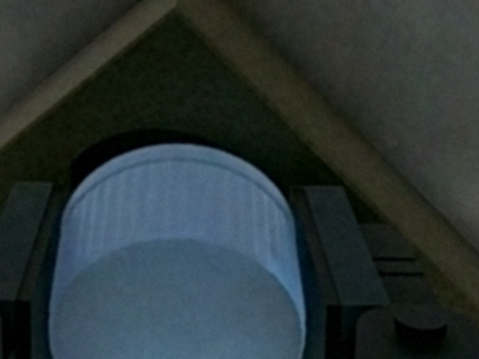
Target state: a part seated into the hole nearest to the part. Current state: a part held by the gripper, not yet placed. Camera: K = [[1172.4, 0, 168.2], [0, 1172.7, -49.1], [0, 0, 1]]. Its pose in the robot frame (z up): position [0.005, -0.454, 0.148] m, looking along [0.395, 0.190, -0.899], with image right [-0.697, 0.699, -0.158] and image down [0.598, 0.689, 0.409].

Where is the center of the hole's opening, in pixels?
[165, 226]
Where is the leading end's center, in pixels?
[177, 242]
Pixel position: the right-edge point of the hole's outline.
[278, 256]
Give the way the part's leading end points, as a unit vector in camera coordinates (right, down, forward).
[0.01, -0.41, 0.91]
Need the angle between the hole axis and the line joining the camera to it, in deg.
39
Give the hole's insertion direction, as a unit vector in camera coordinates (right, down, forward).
[0.16, -0.41, 0.90]
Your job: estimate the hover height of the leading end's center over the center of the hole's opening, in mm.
12.1
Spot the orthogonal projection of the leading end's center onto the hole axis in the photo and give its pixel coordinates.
[151, 283]
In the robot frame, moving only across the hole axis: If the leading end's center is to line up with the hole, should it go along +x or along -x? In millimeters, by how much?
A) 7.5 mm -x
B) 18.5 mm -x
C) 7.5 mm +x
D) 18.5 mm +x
C
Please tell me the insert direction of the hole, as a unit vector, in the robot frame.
[0.00, 0.00, -1.00]
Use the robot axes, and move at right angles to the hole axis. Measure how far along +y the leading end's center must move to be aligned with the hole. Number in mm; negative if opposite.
2.6
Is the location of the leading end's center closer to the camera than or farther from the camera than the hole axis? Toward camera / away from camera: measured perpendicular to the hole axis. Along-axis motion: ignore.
closer
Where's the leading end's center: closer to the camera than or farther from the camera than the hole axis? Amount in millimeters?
7.7 mm closer
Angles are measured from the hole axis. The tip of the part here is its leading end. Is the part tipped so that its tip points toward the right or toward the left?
Its tip points toward the left.
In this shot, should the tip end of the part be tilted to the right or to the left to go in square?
It should be tilted to the right.
